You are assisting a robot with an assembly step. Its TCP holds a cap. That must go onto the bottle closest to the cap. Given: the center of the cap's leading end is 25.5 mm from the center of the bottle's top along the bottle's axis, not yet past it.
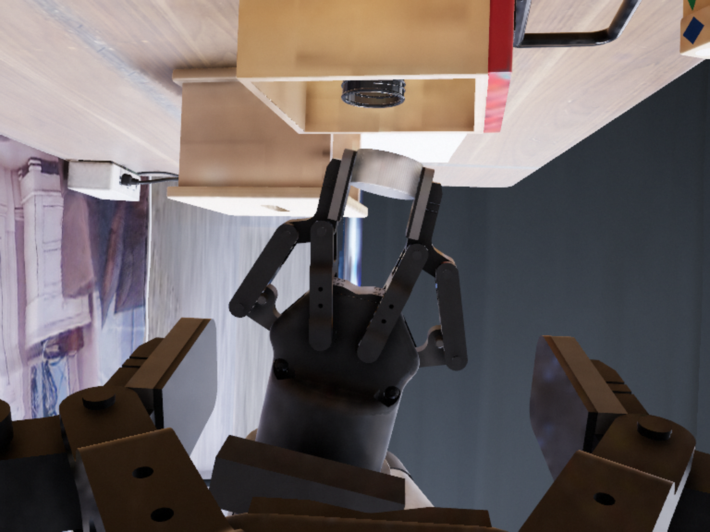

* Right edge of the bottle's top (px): (405, 101)
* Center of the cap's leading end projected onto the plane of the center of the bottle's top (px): (391, 111)
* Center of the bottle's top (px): (372, 100)
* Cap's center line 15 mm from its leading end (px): (383, 185)
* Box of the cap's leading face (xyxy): [357, 148, 423, 167]
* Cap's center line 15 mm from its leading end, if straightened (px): (389, 185)
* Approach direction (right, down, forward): [0.03, -1.00, 0.02]
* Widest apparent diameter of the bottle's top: 64 px
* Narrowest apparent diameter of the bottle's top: 17 px

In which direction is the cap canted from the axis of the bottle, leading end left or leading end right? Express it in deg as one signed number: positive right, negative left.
11.6
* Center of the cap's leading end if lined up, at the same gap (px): (371, 150)

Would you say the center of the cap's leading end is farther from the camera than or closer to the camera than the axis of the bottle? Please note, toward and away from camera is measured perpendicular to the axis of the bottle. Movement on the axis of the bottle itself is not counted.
Farther
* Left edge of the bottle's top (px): (340, 99)

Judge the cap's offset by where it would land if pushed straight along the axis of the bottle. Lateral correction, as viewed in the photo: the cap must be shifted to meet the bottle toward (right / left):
Left

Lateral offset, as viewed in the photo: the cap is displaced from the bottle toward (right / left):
Right
